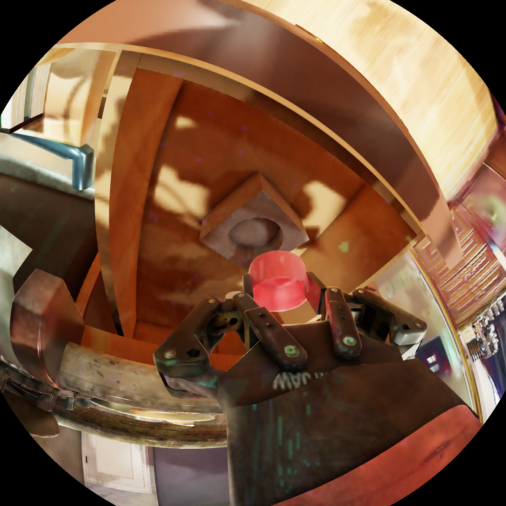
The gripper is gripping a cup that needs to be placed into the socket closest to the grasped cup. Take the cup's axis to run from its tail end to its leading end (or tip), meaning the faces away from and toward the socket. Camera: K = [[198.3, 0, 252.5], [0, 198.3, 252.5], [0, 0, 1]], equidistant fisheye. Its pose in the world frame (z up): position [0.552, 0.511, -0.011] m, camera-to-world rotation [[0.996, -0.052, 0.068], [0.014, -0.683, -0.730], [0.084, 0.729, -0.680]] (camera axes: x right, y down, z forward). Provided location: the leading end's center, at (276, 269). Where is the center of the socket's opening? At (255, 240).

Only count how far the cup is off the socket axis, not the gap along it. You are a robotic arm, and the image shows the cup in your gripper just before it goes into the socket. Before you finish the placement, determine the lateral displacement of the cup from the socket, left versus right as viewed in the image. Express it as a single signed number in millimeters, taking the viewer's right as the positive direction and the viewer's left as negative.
+15.4 mm
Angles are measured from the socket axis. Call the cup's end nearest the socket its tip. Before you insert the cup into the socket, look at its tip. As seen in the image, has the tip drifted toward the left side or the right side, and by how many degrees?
The right side, 4.7 degrees
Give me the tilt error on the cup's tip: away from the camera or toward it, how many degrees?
Away from the camera, 4.2°
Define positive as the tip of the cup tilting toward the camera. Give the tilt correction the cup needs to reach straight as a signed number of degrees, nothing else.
4.2
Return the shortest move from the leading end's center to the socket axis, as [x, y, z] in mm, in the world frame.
[-18.3, 14.7, 0.0]
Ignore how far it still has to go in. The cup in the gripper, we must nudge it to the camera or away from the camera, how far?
To the camera, 17.7 mm.
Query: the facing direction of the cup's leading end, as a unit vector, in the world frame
[0.09, -0.06, -0.99]
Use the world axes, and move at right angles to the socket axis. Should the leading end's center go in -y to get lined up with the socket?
no
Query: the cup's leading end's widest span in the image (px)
53
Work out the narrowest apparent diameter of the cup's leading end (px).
36
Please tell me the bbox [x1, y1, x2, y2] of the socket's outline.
[226, 217, 283, 259]
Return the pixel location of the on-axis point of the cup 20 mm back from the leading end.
(278, 286)
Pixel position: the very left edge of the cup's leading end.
(250, 271)
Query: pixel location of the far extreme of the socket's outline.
(259, 259)
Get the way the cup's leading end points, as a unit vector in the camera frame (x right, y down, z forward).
[0.01, -0.69, 0.72]
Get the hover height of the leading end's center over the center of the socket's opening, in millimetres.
24.5
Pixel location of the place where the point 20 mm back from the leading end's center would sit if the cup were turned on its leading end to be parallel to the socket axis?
(280, 286)
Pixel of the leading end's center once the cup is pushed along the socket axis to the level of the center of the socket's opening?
(272, 250)
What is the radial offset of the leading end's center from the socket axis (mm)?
23.5
